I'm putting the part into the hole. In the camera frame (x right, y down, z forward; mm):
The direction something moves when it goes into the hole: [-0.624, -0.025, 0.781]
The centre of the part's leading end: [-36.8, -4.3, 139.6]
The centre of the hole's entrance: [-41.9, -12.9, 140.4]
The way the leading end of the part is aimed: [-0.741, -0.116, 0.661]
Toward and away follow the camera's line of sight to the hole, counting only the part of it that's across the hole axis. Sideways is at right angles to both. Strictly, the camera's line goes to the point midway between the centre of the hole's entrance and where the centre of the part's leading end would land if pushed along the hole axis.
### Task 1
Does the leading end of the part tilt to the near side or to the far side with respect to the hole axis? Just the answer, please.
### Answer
near side
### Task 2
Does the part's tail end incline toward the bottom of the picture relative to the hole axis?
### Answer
yes
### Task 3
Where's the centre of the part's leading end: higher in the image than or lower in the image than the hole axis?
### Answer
lower
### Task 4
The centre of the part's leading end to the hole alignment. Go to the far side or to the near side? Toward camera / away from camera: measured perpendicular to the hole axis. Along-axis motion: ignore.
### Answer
near side
